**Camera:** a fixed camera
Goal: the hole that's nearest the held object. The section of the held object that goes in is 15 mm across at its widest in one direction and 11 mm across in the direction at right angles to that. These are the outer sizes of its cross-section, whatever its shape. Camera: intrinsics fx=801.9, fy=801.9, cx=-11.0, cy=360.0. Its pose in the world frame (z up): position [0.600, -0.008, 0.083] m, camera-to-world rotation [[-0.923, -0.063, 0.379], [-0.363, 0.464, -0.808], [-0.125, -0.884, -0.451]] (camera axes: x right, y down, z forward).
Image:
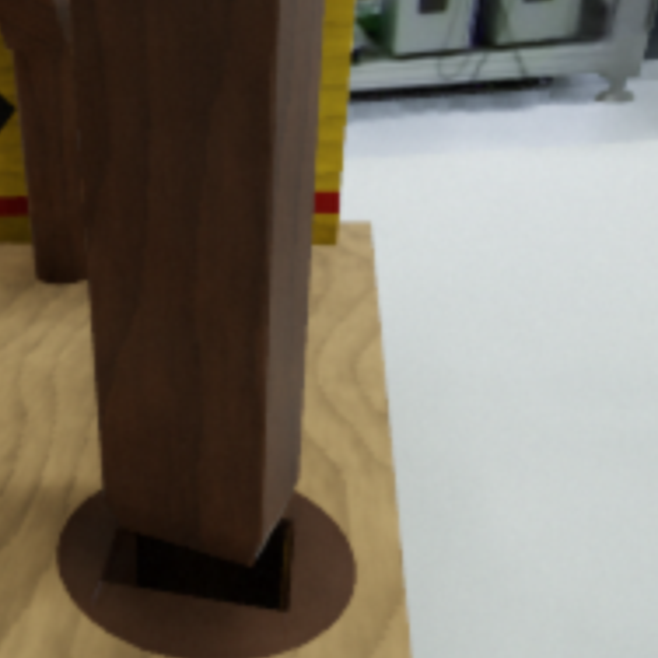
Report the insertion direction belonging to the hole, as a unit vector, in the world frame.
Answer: [0.00, 0.00, -1.00]
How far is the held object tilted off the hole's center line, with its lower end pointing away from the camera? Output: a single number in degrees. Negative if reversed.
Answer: -2
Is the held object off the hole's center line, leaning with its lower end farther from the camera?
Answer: No
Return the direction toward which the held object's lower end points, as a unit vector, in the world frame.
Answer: [-0.01, 0.04, -1.00]
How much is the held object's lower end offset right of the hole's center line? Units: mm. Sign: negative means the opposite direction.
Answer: 0.1
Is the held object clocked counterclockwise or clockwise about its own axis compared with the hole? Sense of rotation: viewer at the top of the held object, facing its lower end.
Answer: Clockwise
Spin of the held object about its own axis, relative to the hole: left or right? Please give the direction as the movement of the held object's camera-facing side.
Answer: Left
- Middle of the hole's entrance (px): (199, 549)
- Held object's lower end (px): (200, 522)
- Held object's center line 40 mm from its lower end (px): (197, 87)
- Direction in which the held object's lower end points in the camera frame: [0.12, 0.90, 0.42]
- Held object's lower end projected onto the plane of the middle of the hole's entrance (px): (201, 549)
